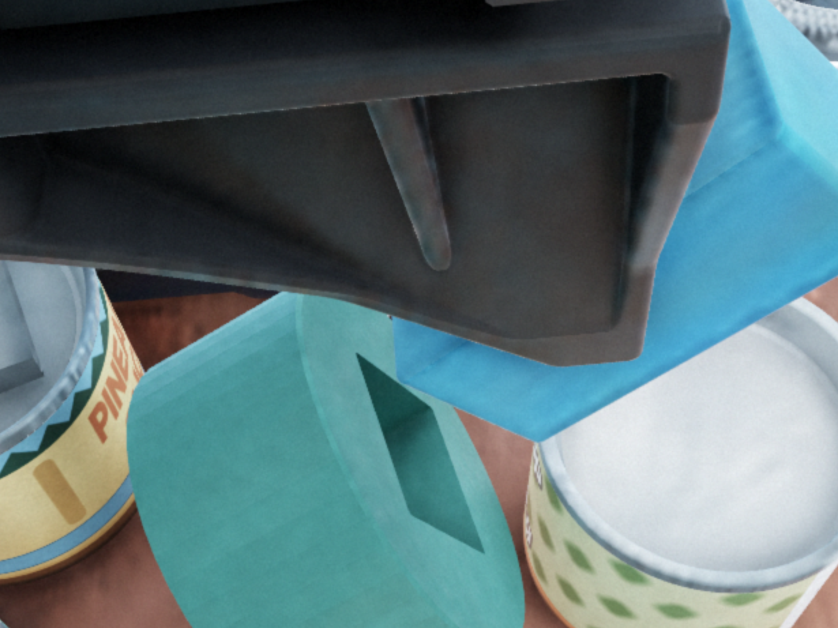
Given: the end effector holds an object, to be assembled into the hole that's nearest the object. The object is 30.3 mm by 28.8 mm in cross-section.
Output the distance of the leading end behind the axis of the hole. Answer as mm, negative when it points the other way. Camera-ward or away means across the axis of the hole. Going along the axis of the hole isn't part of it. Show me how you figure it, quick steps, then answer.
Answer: Leading end at (459, 333), hole at (422, 455)
Gap along the axis ≈ 19.9 mm
Pushed straight in, it lands at (348, 394)
Its miss has a component of 35.1 px toward the viewer
Scale that way ≈ 1.88 px/mm
Offset = 35.1 / 1.88 = 18.7 mm
So: -18.7

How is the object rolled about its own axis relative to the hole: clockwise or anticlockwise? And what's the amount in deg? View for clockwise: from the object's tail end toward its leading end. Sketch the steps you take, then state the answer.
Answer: Across its leading end, its midline runs from (450, 256) to (468, 418)
Matched to the hole, that would run from (439, 250) to (481, 423)
So it's rolled about 10° clockwise
So: 10 degrees clockwise

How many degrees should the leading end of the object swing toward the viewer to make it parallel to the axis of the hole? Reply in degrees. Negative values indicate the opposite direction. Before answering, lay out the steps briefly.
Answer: If it were straight, the object would be seen about 78° from end-on
It's seen about 57° from end-on
Its tail end leans 78 - 57 = 21° toward the viewer, so its leading end points away from the viewer
So: 21
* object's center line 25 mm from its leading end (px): (584, 250)
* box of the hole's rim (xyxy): [354, 351, 485, 555]
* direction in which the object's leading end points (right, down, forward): [-0.72, 0.44, 0.54]
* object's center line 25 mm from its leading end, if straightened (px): (605, 253)
